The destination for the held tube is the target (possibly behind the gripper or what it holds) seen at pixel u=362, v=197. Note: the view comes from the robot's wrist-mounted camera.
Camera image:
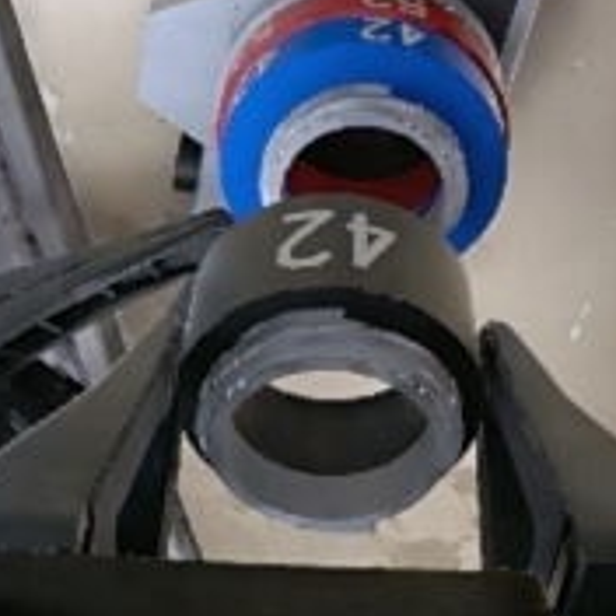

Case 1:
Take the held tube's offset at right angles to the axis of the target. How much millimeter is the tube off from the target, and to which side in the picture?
5 mm to the left
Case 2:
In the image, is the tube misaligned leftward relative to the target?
Yes
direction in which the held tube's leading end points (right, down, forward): [0.01, -0.65, 0.76]
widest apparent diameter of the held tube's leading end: 278 px
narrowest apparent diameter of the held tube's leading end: 218 px
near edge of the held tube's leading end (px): (335, 191)
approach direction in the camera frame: [0.02, -0.65, 0.76]
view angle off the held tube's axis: 38°
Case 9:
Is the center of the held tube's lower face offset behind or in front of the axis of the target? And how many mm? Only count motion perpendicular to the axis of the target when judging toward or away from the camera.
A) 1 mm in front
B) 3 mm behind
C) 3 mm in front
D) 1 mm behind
B
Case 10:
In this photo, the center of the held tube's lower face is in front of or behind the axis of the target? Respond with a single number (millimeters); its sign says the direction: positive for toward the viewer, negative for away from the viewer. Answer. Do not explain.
-3
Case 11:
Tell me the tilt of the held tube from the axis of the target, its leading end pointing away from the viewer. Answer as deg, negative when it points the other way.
0
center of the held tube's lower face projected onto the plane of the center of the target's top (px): (337, 209)
